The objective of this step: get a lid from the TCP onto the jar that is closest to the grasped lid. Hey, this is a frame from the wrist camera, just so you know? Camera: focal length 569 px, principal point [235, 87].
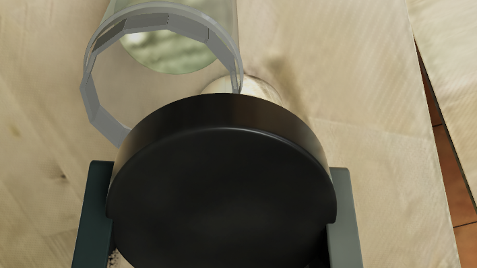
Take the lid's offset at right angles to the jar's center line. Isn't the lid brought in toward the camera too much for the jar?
No
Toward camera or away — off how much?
2.4 mm away from the camera.
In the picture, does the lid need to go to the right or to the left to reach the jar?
It needs to go to the left.
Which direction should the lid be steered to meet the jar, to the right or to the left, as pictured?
It should be steered to the left.
